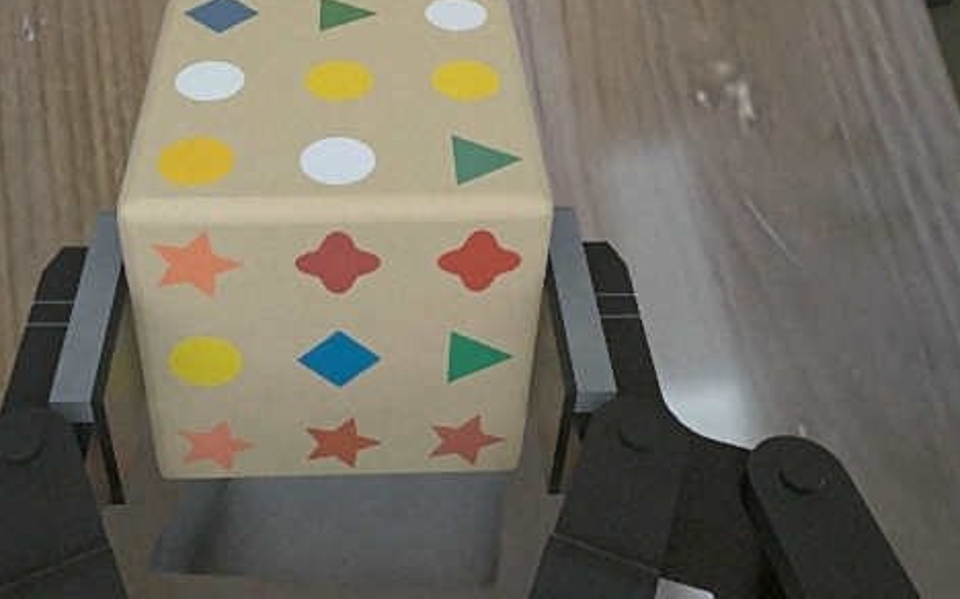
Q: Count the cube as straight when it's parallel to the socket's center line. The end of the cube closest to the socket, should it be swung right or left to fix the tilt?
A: It should be swung right.

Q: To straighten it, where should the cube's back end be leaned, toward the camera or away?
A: It should be leaned away from the camera.

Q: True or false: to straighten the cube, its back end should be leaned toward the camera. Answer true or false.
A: false

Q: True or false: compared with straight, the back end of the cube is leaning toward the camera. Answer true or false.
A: true

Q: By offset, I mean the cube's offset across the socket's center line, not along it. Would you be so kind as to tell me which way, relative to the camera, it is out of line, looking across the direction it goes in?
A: Toward the camera

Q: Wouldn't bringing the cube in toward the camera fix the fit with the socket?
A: No

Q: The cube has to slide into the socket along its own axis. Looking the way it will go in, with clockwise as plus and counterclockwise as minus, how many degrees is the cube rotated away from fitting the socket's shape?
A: -10°

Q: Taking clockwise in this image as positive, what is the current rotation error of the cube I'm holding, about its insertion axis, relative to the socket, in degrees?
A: -10°

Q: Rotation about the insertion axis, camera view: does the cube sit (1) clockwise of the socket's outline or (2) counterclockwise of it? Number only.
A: 2
